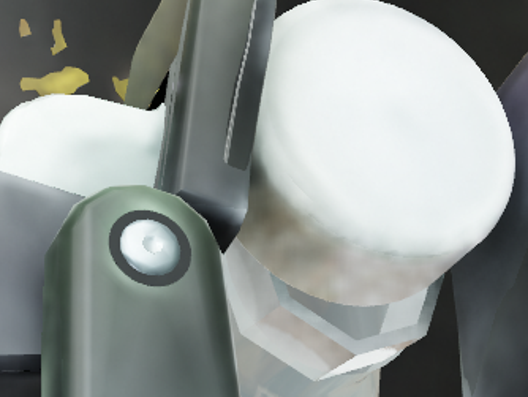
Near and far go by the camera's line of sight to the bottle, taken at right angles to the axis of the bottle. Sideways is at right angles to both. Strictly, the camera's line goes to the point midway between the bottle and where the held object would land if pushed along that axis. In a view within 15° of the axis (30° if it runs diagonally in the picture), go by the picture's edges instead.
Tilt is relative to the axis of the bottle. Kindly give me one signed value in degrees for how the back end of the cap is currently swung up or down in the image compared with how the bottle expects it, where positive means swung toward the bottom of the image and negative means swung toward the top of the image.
-6.1°
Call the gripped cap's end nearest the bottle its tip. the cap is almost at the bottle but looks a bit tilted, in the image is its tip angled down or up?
its tip is angled down.
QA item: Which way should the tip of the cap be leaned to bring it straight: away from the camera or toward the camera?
The tip should be leaned 5.1° toward the camera.
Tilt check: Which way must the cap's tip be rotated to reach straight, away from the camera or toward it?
The tip must be rotated 5.1° toward the camera.
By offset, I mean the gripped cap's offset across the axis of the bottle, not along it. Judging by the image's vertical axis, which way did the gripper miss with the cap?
Up
